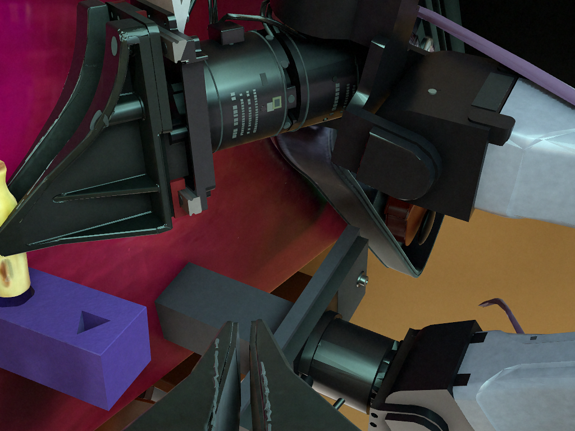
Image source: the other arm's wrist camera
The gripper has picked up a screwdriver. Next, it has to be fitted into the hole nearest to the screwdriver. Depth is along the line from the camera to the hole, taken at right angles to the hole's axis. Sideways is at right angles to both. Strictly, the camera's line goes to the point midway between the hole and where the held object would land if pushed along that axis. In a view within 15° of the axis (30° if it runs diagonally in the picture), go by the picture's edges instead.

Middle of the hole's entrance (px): (13, 294)
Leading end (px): (12, 289)
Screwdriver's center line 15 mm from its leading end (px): (7, 263)
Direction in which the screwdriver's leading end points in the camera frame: [0.00, 0.90, 0.43]
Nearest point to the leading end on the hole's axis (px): (10, 283)
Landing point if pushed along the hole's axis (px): (14, 299)
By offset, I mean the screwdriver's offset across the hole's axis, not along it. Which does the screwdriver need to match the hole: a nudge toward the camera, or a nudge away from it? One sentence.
It needs a nudge away from the camera.
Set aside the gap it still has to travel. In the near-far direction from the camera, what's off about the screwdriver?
It's too near the camera.
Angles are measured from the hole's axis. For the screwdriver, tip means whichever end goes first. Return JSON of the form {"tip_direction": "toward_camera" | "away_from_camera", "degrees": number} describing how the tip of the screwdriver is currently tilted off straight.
{"tip_direction": "toward_camera", "degrees": 8}
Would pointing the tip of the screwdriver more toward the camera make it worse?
Yes
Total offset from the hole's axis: 5 mm
